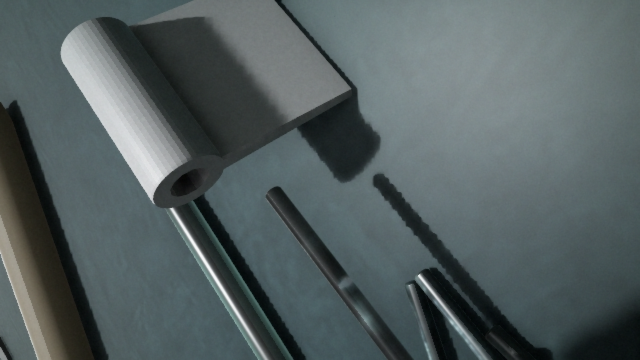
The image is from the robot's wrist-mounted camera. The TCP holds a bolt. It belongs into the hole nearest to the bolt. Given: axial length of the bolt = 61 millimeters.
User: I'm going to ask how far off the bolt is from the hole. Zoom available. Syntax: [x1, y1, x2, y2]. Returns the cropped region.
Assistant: [130, 30, 410, 310]
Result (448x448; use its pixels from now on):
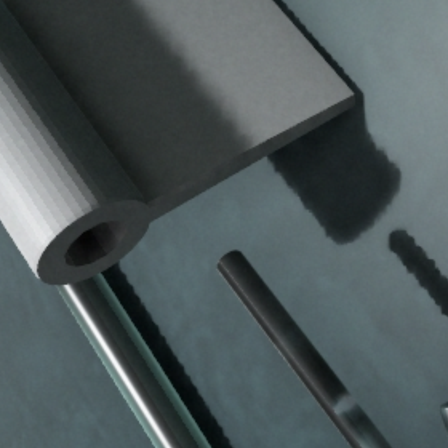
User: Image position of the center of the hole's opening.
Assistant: [95, 243]
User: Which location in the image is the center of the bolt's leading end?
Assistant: [226, 257]
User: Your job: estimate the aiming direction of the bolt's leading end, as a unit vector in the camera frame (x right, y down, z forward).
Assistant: [-0.59, -0.73, 0.33]
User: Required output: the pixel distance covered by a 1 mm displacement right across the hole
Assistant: 7.3
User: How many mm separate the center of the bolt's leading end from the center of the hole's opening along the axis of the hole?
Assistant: 10.5 mm
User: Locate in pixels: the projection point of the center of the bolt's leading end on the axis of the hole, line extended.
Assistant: [135, 301]
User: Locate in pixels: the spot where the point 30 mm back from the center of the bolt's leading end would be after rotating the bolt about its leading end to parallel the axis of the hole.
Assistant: [351, 426]
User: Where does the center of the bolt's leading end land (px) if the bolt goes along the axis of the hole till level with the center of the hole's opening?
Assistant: [187, 204]
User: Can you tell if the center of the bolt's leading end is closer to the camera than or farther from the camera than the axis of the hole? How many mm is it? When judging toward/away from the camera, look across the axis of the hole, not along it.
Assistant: Farther, 6.4 mm
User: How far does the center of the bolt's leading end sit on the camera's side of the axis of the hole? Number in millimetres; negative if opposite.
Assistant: -6.4
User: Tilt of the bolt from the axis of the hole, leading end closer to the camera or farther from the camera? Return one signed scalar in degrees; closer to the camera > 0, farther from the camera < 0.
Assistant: -0.2
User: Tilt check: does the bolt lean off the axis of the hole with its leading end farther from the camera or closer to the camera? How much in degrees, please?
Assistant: Farther, 0.2°
